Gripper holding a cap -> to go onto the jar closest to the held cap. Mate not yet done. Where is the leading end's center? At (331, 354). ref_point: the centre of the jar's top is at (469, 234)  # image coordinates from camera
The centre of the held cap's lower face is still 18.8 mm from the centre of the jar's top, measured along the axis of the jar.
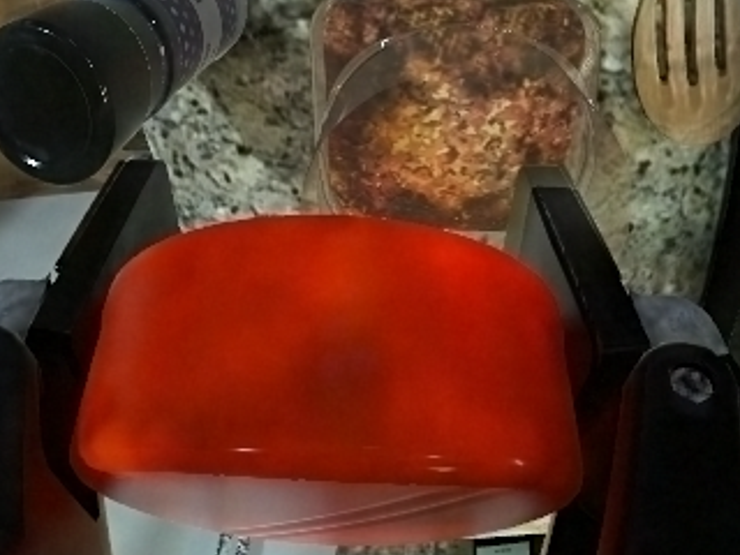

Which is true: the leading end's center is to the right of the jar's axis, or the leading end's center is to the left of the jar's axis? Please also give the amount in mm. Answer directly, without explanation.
18.2 mm left
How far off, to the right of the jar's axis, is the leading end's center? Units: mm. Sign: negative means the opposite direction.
-18.2
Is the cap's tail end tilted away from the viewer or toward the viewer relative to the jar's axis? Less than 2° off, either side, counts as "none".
Away
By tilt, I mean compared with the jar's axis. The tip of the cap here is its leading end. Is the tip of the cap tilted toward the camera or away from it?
toward
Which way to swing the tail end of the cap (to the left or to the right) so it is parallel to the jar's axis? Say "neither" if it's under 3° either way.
Left
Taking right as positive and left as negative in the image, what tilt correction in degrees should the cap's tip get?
4°
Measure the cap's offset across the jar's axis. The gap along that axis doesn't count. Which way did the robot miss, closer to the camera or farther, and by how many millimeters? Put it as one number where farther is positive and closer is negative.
+5.7 mm
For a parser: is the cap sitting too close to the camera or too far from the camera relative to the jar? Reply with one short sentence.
It is too far from the camera.
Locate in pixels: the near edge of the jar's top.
(481, 66)
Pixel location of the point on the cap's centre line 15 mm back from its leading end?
(325, 466)
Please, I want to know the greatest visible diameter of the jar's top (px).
337
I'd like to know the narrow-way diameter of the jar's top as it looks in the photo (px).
279
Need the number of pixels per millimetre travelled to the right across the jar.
6.7
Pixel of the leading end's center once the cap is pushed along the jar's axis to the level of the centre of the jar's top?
(347, 262)
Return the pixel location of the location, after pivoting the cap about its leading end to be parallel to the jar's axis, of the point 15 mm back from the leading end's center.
(312, 453)
